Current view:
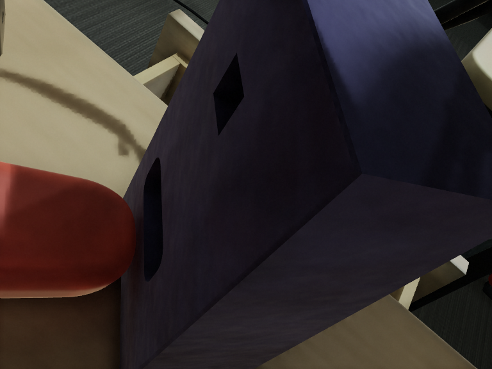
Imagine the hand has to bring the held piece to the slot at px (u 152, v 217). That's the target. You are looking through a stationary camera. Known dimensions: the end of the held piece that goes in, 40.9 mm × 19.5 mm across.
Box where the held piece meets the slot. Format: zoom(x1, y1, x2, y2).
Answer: zoom(0, 119, 250, 369)
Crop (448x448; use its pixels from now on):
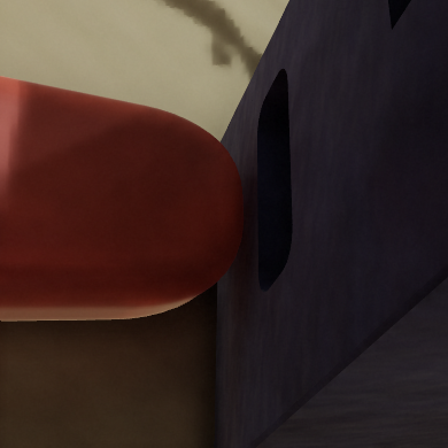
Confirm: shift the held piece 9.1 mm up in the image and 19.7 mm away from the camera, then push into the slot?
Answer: No. That move goes the wrong way. Swing the held piece's back end 12° away from the camera, pivoting on its leading end. Twist it 6° counterclockwise, as seen from its back end. Shift the held piece 9.1 mm up in the image and 19.7 mm towards the camera. Then slide it straight in.
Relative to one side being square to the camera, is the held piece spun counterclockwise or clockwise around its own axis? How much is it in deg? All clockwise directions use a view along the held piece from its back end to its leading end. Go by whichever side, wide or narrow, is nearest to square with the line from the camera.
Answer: 22° counterclockwise
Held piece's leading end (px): (228, 218)
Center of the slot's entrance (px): (273, 176)
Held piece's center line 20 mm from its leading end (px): (131, 208)
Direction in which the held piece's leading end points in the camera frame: [0.78, 0.17, 0.61]
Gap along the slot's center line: 2.7 mm
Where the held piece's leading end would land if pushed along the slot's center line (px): (241, 219)
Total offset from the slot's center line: 21.7 mm
